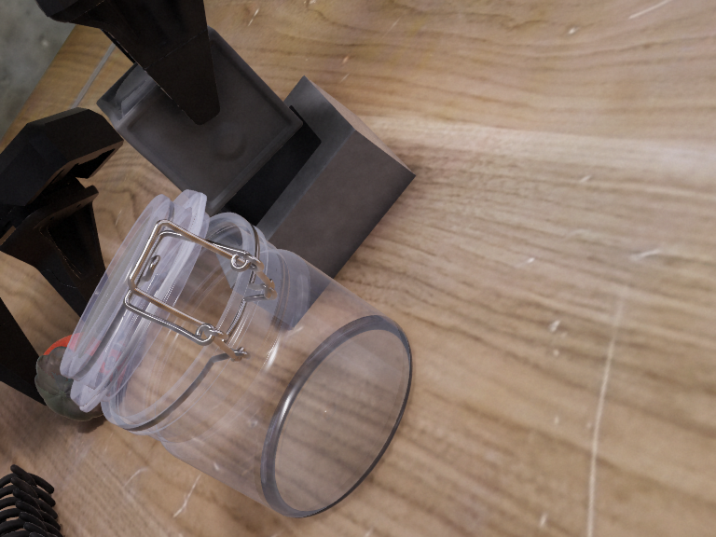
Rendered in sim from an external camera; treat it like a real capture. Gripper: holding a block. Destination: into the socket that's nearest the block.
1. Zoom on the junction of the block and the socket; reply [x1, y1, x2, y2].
[110, 60, 360, 310]
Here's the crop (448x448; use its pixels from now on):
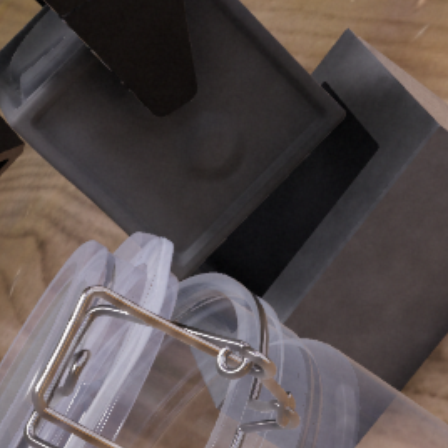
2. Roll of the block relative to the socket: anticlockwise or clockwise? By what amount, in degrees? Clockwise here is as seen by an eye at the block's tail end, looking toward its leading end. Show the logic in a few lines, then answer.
Across its leading end, its midline runs from x=155, y=255 to x=315, y=92
Matched to the socket, that would run from x=153, y=251 to x=318, y=95
So it's rolled about 6° anticlockwise
=> anticlockwise, 6°
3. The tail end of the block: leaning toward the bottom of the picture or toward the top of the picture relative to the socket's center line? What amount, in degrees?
up, 9°
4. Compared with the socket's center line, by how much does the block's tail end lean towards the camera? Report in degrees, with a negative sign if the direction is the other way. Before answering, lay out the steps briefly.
Leading end at x=235, y=173
20 mm back along its center line: x=178, y=116
If it were straight, that would be at x=169, y=127
The difference has a component of 0.2 px nearer to the camera
At about 1.29 px/mm, that's 0.2 / 1.29 = 0.2 mm
Its tail end leans asin(0.2 / 20) = 1° that way, so its leading end points further from the camera
=> 1
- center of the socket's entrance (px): x=280, y=202
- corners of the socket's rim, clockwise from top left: x=324, y=80, x=380, y=146, x=231, y=335, x=190, y=252
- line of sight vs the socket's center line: 69°
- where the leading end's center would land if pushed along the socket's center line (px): x=278, y=203
